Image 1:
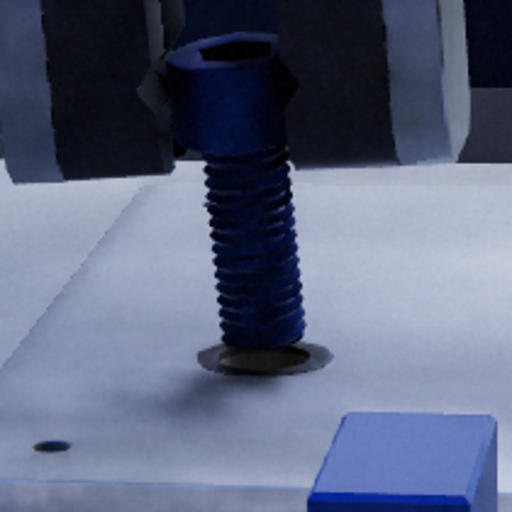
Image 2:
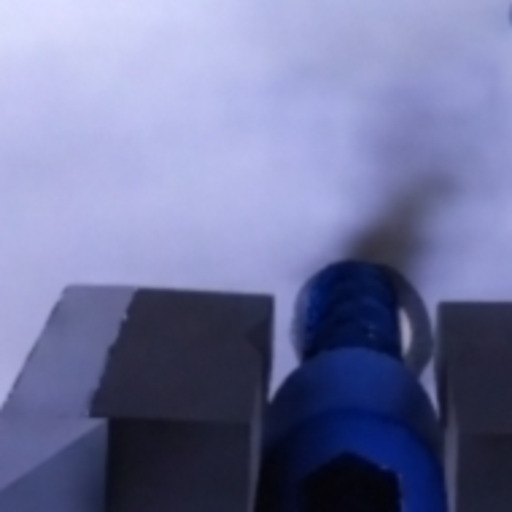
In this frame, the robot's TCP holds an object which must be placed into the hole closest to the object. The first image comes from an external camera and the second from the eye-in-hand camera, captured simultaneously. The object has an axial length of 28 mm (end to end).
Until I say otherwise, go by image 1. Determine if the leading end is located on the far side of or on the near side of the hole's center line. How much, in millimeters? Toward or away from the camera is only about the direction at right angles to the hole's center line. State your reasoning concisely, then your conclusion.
Image 1: leading end at (264, 337), hole at (264, 357)
Image 2: leading end at (353, 306), hole at (362, 334)
Let g be the gap along the axis, d the offset away from image 1's camera, and s the offset to the right in image 1
s ≈ 0.1 mm
In image 1 it looks 1.8 mm out along the axis: 0.96 g + 0.27 d = 1.8
In image 2 it looks -1.9 mm out along the axis: 0.49 g + 0.84 d + 0.21 s = -1.9
Solving: g = 3.0 mm, d = -4.0 mm
So: Near side, 4.0 mm

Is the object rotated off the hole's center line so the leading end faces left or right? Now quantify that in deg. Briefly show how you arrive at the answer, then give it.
Leading end at (264, 337)
20 mm back along its center line: (242, 134)
If it were straight, that would be at (258, 128)
The difference has a component of 16.0 px left
At about 10.91 px/mm, that's 16.0 / 10.91 = 1.5 mm
Its rear end leans asin(1.5 / 20) = 4° that way, so its leading end points right
So: Right, 4°

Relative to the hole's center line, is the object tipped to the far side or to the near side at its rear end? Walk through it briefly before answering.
Leading end at (264, 337)
20 mm back along its center line: (242, 134)
If it were straight, that would be at (258, 128)
The difference has a component of 3.6 px to the near side
At about 2.37 px/mm, that's 3.6 / 2.37 = 1.5 mm
Its rear end leans asin(1.5 / 20) = 4° that way, so its leading end points to the far side
So: Near side

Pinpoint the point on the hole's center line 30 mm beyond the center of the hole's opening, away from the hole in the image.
(256, 45)

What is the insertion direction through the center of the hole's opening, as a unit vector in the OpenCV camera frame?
[0.05, 0.96, 0.26]

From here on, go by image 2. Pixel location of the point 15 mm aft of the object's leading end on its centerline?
(352, 400)

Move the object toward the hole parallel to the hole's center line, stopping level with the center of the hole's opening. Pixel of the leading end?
(355, 288)

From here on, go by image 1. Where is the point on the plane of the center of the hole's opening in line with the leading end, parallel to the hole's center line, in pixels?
(264, 368)

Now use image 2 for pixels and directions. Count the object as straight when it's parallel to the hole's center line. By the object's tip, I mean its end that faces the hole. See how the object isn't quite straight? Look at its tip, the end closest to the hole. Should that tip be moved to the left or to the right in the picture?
Right

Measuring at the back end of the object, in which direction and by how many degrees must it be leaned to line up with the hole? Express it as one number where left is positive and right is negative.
+3°
